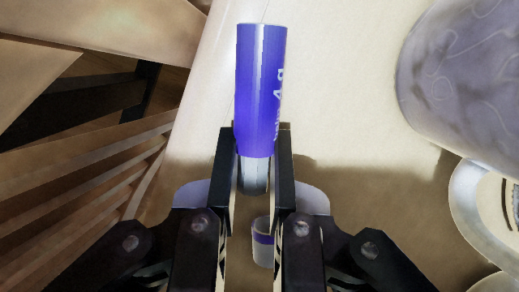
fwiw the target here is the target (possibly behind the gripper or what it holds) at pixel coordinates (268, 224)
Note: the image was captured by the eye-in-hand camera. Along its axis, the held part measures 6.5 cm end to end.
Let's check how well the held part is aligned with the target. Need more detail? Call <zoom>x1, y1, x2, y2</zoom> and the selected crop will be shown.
<zoom>110, 2, 400, 292</zoom>
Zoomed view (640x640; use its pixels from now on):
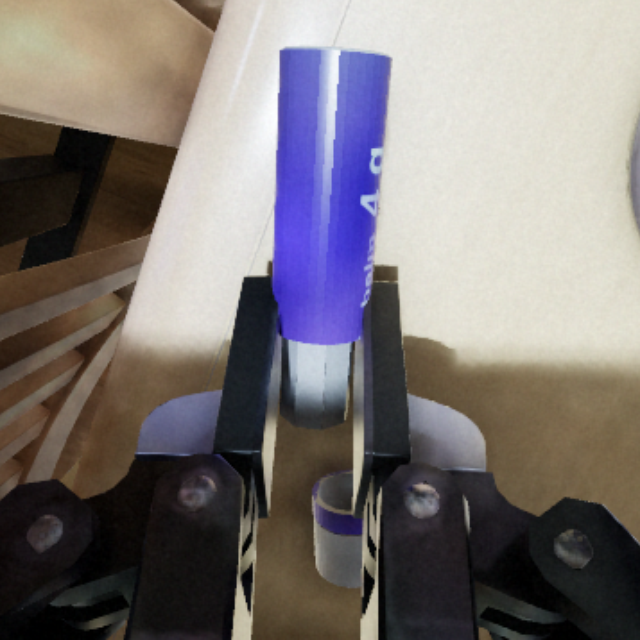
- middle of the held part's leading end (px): [314, 412]
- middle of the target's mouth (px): [350, 490]
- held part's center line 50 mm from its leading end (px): [331, 149]
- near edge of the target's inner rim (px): [352, 511]
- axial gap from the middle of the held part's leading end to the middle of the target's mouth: 27 mm
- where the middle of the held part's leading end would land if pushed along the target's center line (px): [317, 528]
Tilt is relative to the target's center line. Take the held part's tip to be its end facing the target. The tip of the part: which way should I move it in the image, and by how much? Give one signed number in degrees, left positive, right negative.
-5°
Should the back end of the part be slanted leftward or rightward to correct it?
It should be slanted leftward.
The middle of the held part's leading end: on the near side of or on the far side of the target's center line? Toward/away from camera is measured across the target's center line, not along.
near side
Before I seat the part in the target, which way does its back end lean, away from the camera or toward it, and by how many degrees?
Toward the camera, by 2 degrees.
